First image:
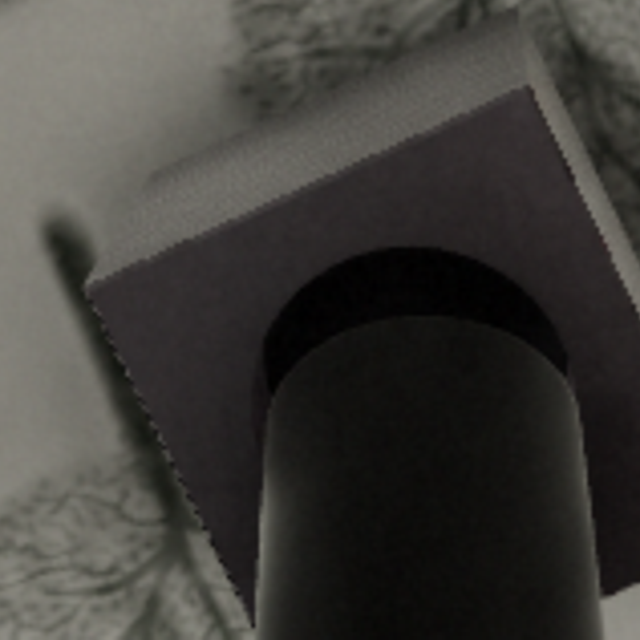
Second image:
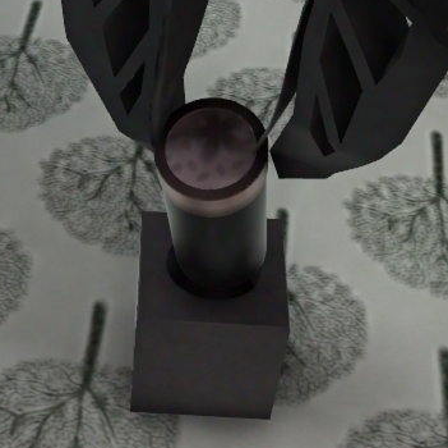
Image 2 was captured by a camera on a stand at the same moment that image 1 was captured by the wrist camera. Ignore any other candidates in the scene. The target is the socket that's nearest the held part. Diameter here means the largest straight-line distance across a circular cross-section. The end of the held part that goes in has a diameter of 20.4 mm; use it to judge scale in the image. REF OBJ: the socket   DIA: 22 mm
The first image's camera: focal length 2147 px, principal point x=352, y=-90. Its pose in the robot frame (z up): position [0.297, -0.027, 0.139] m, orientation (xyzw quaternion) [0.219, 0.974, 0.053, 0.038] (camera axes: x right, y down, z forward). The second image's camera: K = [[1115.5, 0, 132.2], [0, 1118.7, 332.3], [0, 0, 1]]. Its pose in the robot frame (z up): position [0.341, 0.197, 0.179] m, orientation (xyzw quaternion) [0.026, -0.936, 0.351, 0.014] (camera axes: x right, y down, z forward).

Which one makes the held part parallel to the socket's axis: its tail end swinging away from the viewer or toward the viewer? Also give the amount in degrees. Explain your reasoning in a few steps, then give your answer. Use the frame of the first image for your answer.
If it were straight, the held part would be seen about 21° from end-on
It's seen about 44° from end-on
Its tail end leans 44 - 21 = 23° away from the viewer, so its leading end points toward the viewer
Answer: Toward, 23°
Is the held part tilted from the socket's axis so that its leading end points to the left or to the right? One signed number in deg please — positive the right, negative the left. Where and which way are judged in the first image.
-3
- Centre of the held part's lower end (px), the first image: x=423, y=434
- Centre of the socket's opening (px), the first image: x=412, y=404
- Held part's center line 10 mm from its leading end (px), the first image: x=426, y=552
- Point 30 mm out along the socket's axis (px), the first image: x=400, y=598
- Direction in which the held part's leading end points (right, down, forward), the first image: [0.01, -0.51, 0.86]
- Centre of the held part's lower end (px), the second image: x=220, y=246
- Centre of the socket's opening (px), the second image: x=214, y=264
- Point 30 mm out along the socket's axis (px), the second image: x=228, y=162
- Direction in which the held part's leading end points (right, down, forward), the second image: [0.11, 0.32, 0.94]
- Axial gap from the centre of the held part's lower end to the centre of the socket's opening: 6.0 mm
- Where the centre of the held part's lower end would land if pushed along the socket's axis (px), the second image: x=217, y=265
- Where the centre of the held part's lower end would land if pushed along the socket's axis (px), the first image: x=424, y=402
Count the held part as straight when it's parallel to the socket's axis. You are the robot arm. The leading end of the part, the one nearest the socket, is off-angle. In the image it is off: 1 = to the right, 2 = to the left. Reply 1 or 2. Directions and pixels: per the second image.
1
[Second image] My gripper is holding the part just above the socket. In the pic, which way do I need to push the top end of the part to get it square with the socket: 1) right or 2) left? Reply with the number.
1
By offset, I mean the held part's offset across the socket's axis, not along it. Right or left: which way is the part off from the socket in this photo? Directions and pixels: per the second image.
It's off to the right.
